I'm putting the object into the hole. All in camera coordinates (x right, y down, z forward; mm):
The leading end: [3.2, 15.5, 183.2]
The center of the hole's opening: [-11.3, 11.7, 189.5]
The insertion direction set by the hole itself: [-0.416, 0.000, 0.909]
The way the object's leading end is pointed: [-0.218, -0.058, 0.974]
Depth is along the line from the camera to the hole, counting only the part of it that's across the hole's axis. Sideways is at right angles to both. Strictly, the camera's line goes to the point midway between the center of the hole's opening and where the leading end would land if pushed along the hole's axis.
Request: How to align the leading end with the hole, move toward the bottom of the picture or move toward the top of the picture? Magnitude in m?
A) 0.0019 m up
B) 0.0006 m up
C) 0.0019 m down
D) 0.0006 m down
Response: A
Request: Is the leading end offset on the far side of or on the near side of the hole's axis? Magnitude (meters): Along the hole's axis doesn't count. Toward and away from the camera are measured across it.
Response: 0.0111 m to the far side
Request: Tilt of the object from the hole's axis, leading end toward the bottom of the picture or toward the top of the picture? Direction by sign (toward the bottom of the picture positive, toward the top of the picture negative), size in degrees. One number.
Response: -5
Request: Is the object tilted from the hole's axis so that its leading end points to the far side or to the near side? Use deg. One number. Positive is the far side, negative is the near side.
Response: +11
